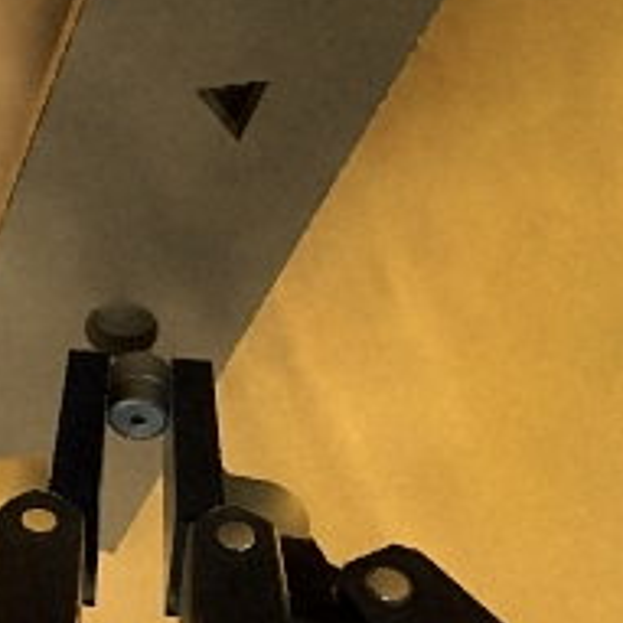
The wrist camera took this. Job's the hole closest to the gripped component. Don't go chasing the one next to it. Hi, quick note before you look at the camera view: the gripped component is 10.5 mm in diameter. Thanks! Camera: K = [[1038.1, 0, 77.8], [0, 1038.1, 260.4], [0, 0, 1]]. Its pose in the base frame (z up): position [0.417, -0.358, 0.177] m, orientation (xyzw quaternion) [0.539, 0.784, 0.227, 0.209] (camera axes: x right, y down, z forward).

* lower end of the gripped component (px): [140, 371]
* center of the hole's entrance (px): [121, 330]
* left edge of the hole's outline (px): [84, 327]
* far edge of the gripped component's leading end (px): [139, 392]
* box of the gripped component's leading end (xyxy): [109, 350, 171, 392]
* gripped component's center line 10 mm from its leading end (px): [138, 417]
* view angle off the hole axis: 40 degrees
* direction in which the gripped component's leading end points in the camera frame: [0.09, -0.66, 0.75]
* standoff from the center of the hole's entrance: 18 mm
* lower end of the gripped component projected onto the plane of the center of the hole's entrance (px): [144, 305]
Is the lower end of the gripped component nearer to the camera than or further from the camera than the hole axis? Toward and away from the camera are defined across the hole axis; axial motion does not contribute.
nearer
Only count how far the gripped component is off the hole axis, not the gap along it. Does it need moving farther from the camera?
Yes.
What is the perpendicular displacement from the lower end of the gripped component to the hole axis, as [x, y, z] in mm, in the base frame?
[7.3, -1.7, 0.0]
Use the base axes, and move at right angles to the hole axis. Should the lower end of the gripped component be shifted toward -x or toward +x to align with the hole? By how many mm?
7 mm +x
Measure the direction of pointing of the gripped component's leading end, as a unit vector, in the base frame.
[-0.09, -0.03, -1.00]
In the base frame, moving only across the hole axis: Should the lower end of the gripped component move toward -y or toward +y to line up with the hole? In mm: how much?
2 mm -y
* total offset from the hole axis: 7 mm
